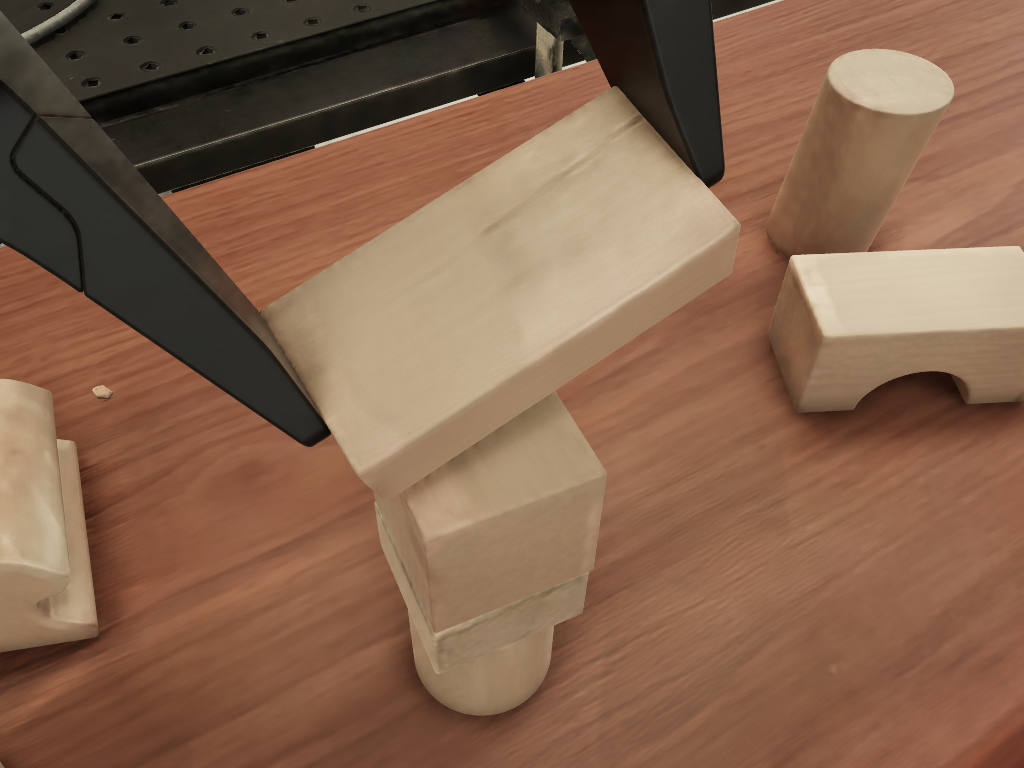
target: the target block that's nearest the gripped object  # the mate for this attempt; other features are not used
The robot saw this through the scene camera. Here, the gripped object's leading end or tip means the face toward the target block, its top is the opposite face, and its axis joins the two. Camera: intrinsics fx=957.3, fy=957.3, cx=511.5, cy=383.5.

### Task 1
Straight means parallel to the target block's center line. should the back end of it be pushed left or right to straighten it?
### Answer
right
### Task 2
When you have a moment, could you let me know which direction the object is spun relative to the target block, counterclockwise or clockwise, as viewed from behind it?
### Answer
Counterclockwise
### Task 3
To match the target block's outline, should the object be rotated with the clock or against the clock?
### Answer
with
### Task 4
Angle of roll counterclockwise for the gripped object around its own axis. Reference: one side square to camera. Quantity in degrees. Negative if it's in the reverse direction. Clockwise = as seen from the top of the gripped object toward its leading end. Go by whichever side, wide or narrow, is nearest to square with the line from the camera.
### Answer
+16
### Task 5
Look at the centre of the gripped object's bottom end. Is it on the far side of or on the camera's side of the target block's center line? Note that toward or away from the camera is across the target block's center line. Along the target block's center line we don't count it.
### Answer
far side
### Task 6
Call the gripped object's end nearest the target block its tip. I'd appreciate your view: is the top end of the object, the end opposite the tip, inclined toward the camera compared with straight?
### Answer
Yes
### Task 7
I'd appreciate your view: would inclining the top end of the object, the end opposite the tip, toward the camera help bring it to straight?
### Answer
No
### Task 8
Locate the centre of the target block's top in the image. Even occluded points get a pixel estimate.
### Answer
(479, 432)
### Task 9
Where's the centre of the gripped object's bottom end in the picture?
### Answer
(508, 312)
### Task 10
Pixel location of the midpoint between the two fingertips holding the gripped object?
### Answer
(518, 301)
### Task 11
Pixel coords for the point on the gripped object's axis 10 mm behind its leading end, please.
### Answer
(498, 282)
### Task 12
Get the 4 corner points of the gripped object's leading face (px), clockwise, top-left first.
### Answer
(292, 349), (618, 141), (733, 273), (385, 504)
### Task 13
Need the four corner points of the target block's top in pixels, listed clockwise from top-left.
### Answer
(354, 397), (525, 339), (613, 469), (425, 543)
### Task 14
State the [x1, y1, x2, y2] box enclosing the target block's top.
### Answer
[354, 339, 613, 543]
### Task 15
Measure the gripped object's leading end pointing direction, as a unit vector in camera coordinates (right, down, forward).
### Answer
[0.14, 0.35, 0.93]
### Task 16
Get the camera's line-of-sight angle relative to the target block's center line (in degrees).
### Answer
39°
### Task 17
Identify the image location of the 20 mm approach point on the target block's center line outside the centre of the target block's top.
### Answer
(478, 342)
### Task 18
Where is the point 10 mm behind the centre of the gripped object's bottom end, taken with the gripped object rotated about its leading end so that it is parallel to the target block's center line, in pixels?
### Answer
(509, 261)
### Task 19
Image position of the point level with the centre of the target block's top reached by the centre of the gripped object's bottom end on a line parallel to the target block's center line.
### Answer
(507, 381)
